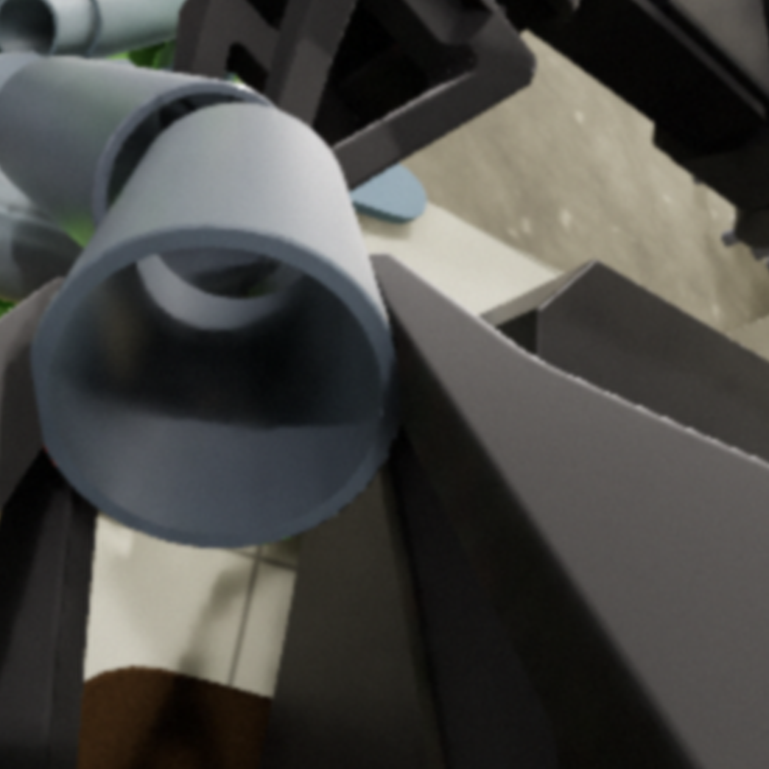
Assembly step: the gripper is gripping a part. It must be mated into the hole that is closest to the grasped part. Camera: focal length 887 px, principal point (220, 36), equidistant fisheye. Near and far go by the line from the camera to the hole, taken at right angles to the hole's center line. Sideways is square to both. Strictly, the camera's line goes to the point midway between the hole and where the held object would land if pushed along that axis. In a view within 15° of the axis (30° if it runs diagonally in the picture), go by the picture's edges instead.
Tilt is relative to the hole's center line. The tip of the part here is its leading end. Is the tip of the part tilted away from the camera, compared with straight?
Yes
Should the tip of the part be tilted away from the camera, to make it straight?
No
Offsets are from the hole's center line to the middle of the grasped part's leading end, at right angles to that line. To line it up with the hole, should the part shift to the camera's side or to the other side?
the other side
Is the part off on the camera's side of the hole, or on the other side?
the camera's side
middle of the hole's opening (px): (206, 197)
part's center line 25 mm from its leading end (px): (230, 271)
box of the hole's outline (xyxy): [108, 95, 294, 295]
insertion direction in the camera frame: [-0.42, -0.02, 0.91]
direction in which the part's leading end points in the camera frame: [0.06, -0.09, 0.99]
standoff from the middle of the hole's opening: 0.0181 m
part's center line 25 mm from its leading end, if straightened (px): (332, 251)
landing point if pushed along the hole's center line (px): (189, 187)
